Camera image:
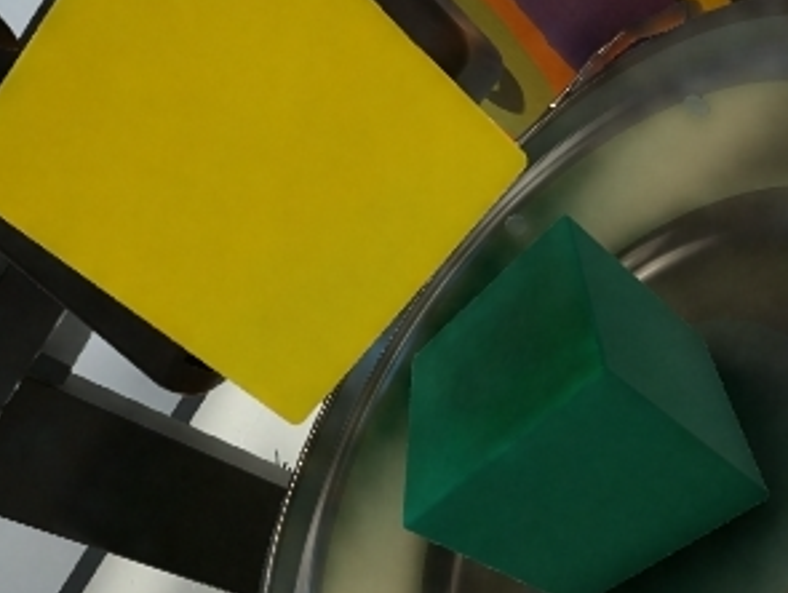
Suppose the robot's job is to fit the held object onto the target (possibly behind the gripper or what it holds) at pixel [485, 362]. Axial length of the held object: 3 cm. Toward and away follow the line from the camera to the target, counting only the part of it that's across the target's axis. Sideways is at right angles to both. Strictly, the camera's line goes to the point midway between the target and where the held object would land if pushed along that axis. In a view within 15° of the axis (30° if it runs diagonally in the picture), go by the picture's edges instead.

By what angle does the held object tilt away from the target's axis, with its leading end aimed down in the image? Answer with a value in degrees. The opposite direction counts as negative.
+5.8

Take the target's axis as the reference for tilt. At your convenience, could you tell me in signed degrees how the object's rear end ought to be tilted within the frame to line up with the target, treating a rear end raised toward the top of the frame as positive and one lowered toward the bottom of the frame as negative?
-5.8°

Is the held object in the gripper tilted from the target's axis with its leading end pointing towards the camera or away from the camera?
towards

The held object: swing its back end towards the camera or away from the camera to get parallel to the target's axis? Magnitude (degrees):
12.5° towards

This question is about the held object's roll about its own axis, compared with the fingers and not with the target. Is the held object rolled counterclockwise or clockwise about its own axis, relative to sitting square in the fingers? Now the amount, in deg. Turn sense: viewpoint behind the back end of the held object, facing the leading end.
10.5° counterclockwise

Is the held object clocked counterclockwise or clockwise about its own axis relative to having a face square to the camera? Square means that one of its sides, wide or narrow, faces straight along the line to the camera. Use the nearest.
clockwise

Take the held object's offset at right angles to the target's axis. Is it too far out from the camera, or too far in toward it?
Too far in toward the camera, 3 mm.

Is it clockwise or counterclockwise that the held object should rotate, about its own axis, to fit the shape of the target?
clockwise

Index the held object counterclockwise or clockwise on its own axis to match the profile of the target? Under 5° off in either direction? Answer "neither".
clockwise

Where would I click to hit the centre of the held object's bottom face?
(414, 271)

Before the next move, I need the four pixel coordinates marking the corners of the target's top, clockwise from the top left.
(409, 357), (564, 208), (605, 369), (397, 531)

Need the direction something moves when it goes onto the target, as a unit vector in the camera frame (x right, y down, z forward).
[0.71, 0.46, 0.53]

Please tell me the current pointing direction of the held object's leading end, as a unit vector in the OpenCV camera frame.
[0.72, 0.60, 0.34]

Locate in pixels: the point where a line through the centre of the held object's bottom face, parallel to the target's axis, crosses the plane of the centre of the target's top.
(513, 342)
